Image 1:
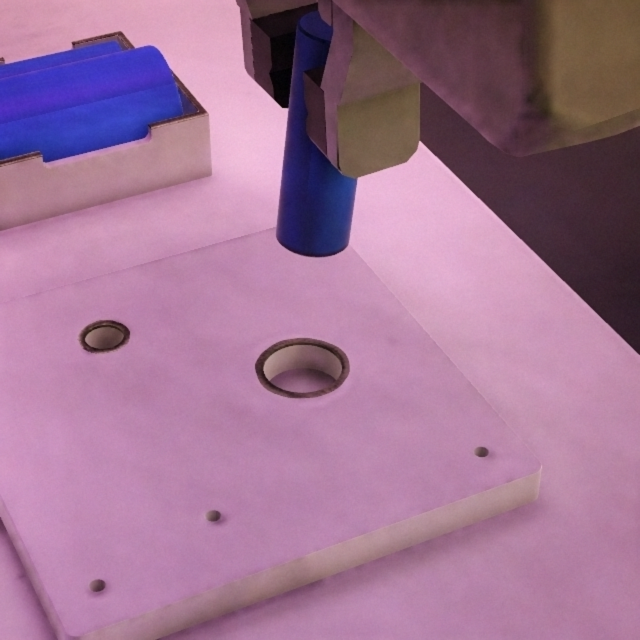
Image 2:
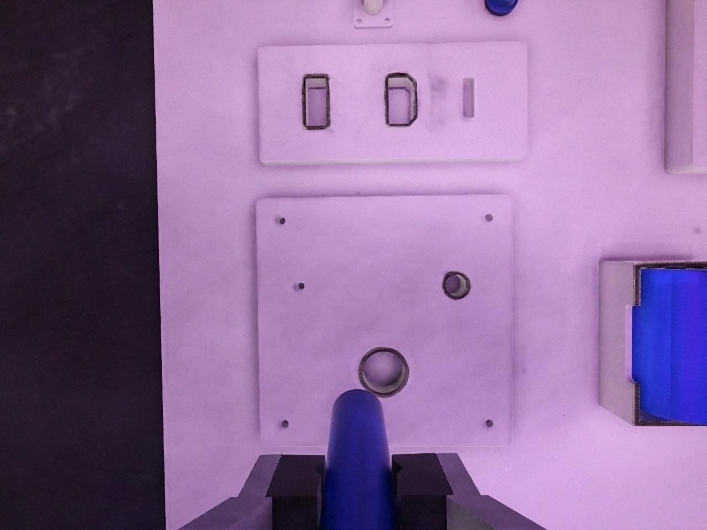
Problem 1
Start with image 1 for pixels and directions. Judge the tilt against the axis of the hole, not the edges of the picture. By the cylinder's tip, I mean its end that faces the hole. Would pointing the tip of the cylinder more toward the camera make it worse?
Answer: Yes
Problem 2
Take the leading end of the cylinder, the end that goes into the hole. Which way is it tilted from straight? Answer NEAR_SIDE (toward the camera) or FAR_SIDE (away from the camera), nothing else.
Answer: NEAR_SIDE
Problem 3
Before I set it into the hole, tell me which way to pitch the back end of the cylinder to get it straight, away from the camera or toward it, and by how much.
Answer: Toward the camera by 4°
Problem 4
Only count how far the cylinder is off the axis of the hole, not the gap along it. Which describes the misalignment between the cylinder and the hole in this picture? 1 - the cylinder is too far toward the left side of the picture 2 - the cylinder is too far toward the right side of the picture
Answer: 2
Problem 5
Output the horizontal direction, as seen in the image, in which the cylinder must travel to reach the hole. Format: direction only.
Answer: left
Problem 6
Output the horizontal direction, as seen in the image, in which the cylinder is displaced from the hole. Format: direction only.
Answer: right
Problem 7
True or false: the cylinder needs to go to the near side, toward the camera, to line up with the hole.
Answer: False
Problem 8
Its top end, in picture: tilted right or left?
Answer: right
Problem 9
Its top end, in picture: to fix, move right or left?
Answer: left
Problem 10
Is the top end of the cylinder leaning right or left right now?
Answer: Right
